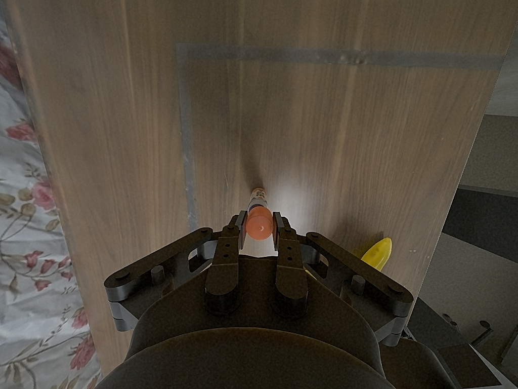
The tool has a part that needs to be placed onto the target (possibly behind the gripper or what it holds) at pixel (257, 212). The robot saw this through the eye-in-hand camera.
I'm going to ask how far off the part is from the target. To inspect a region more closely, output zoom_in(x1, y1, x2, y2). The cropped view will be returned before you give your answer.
zoom_in(210, 150, 310, 250)
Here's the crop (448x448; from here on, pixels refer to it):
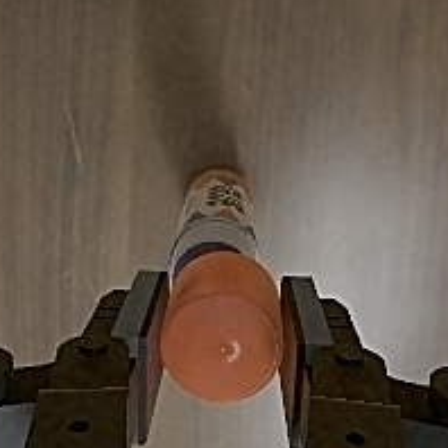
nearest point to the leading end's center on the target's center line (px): (210, 310)
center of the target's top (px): (213, 281)
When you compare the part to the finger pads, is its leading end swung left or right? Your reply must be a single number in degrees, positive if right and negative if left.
0
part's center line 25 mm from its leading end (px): (221, 349)
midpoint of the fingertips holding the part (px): (223, 324)
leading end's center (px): (224, 304)
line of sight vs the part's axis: 22°
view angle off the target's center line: 20°
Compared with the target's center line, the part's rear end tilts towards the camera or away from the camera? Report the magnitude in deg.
0°
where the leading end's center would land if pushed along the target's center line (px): (225, 275)
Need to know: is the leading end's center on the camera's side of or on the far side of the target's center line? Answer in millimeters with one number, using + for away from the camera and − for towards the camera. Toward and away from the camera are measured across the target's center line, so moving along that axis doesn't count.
-1.9
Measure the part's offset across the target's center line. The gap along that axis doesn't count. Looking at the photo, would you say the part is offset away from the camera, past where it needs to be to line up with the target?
No
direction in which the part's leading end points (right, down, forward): [0.03, -0.23, 0.97]
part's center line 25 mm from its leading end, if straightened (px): (223, 349)
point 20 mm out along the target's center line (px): (210, 309)
